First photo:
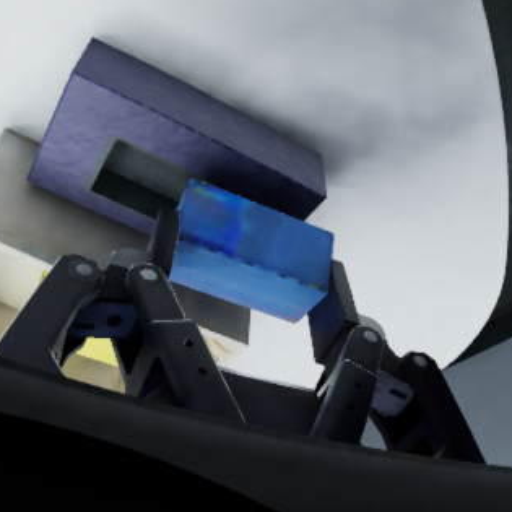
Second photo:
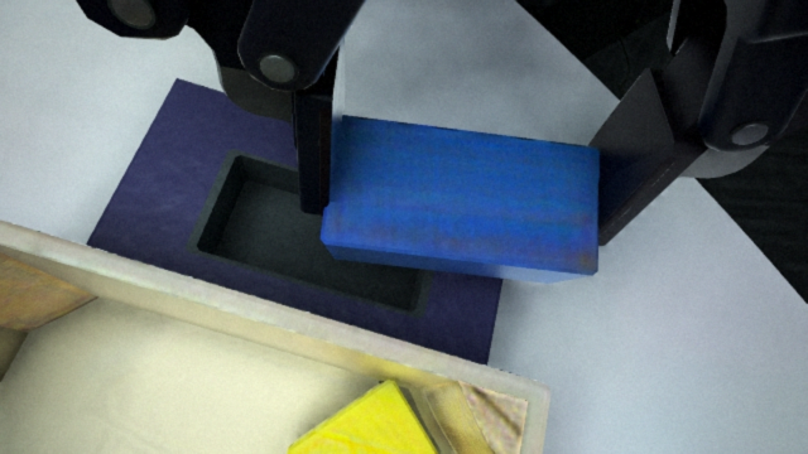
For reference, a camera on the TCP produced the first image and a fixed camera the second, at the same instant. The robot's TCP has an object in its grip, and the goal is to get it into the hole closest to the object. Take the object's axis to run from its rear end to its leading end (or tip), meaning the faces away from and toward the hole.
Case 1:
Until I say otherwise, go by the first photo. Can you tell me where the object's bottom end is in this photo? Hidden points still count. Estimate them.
[252, 225]
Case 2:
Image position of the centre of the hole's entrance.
[171, 197]
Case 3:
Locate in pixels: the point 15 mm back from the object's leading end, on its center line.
[245, 256]
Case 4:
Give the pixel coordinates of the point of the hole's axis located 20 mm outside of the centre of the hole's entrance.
[164, 232]
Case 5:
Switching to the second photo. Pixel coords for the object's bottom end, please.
[447, 218]
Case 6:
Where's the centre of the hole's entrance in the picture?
[323, 230]
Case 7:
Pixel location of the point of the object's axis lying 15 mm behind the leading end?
[456, 206]
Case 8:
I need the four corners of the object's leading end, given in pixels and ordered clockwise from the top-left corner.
[344, 154], [557, 180], [552, 284], [330, 258]
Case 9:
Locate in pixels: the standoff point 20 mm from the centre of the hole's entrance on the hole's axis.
[322, 202]
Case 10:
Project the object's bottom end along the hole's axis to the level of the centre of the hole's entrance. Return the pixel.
[440, 228]
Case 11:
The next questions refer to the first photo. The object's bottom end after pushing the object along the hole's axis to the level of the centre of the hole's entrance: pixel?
[252, 212]
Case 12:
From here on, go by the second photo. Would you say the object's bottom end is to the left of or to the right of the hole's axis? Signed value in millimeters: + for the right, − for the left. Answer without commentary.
31
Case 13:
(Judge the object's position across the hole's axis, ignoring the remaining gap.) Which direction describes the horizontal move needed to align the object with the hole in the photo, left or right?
Left
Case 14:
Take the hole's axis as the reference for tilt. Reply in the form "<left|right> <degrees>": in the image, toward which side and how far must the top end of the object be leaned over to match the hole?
right 2
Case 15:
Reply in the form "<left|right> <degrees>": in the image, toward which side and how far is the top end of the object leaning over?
left 2
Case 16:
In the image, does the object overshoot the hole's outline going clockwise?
No.
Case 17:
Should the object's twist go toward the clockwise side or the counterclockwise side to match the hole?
clockwise
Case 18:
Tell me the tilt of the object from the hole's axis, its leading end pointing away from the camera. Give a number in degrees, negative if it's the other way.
11
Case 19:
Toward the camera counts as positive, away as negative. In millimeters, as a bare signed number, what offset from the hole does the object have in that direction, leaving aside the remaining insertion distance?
-11
